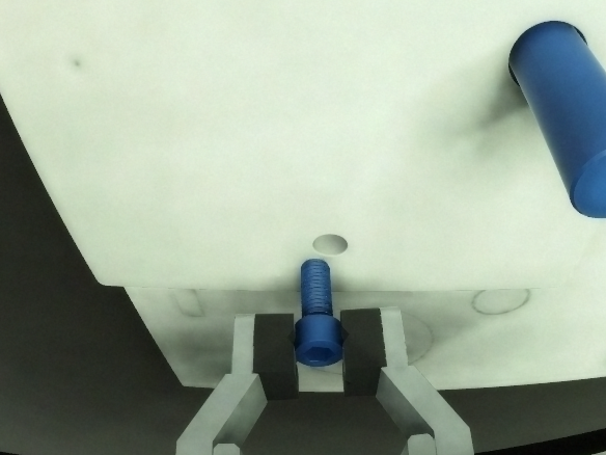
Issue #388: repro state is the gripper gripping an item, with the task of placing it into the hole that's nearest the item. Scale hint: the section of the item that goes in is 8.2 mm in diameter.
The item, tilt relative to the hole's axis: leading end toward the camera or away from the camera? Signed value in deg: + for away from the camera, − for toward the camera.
5
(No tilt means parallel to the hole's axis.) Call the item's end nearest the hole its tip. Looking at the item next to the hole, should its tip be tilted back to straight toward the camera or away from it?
Its tip should be tilted back toward the camera.
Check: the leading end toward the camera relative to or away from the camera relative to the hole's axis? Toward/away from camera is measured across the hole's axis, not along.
Away
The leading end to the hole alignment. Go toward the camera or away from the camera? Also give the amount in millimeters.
Toward, 9 mm
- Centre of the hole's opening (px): [330, 246]
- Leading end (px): [315, 268]
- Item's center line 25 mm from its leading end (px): [319, 344]
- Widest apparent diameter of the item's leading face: 29 px
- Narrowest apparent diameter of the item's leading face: 19 px
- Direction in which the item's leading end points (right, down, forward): [-0.07, -0.68, 0.73]
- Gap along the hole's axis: 1 mm
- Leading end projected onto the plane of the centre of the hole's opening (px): [315, 265]
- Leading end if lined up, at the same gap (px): [330, 249]
